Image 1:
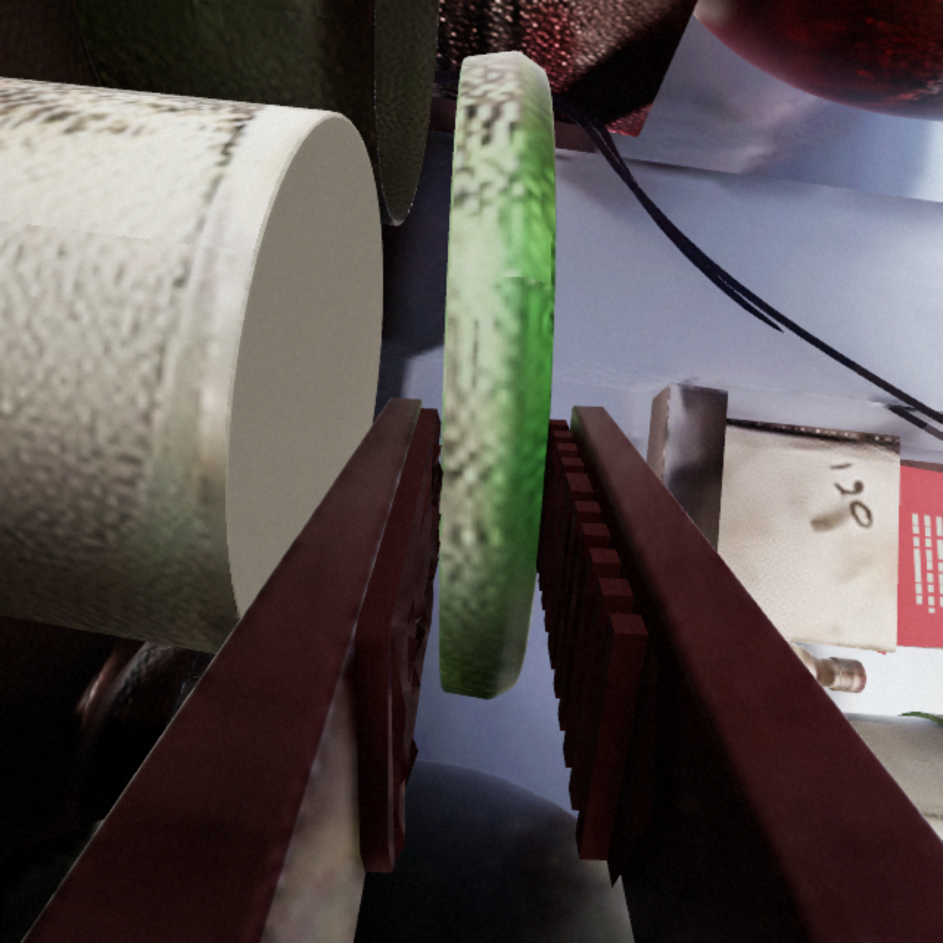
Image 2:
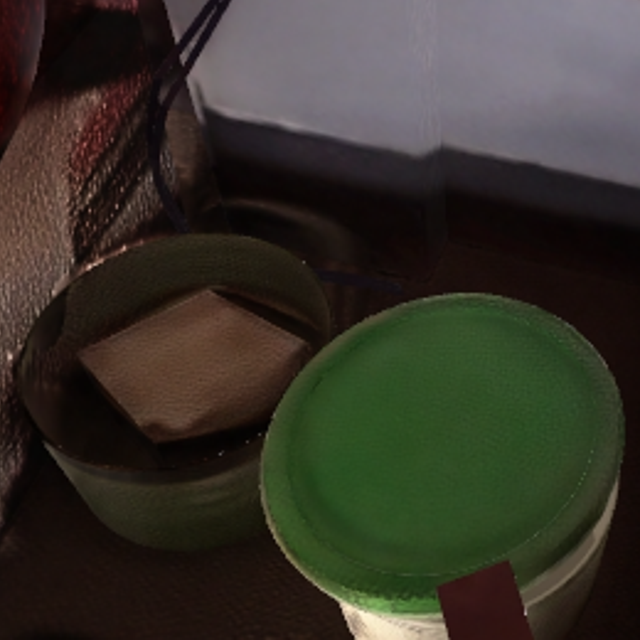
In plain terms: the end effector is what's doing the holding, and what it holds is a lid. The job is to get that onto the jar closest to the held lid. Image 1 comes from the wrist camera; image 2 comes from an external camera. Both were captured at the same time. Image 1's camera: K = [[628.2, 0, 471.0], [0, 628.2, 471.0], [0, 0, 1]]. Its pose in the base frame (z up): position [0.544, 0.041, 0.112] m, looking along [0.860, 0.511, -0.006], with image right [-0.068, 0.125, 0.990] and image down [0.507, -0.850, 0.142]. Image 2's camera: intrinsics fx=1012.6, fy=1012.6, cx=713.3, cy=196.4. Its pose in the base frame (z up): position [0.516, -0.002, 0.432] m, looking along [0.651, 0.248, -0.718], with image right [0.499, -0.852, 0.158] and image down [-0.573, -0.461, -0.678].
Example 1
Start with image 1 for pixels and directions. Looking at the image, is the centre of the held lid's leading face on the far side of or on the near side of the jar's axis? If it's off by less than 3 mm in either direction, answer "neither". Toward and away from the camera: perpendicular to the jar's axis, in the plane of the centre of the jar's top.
Near side
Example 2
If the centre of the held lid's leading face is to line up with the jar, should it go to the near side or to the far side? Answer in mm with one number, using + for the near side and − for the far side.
-5.0
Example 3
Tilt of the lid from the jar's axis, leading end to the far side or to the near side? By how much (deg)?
1 degree to the near side
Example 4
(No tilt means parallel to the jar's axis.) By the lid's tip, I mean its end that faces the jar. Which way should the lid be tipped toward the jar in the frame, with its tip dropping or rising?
rising
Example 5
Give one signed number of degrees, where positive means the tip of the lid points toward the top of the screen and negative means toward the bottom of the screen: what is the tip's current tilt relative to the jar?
-6
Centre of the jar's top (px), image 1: (332, 401)
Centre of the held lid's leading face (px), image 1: (455, 393)
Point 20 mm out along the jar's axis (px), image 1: (421, 414)
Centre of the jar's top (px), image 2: (468, 472)
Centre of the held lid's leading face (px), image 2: (450, 448)
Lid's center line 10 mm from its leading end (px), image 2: (447, 433)
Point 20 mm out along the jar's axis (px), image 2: (468, 445)
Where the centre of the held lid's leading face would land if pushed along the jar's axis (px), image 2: (452, 485)
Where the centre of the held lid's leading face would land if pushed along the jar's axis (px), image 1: (329, 375)
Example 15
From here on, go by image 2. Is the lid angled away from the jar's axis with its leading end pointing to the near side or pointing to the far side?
Near side
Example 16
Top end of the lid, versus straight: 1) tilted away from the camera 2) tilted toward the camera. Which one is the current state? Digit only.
1
